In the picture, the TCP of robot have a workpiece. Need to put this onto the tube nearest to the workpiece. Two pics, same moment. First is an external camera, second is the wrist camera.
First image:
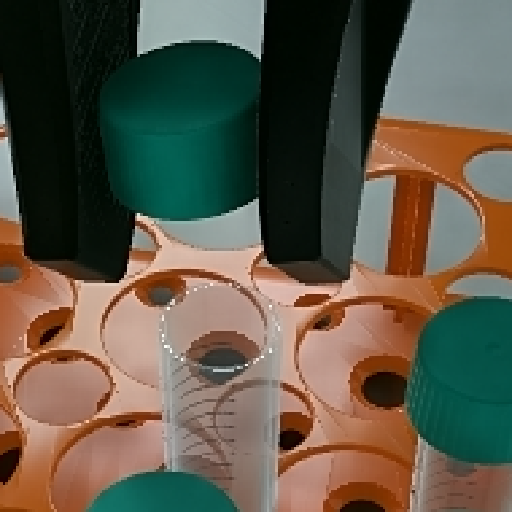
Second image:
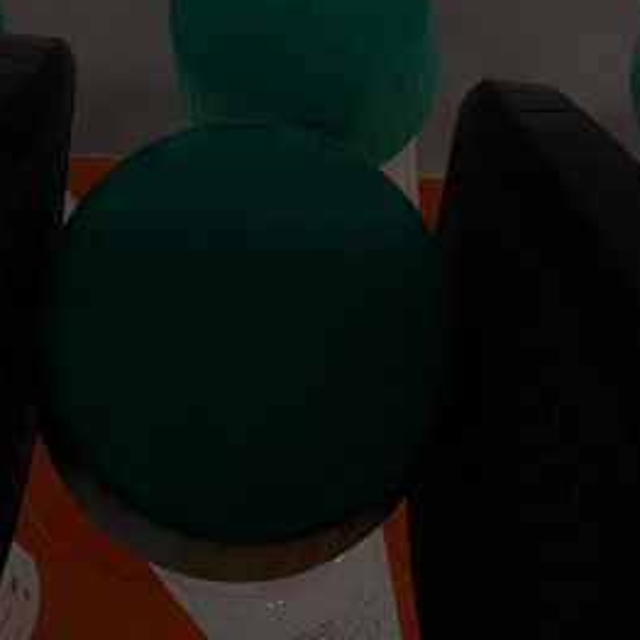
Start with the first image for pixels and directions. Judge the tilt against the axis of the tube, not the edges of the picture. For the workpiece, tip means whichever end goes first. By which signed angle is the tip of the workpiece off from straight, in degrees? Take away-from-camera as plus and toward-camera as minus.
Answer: -6°
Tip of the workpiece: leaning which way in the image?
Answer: Right
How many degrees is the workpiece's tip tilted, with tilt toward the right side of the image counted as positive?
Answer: 9°
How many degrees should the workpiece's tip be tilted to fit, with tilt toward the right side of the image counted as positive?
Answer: -9°
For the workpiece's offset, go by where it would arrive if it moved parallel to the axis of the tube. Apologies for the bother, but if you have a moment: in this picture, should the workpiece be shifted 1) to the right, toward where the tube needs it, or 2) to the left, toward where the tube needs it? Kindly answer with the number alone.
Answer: 1
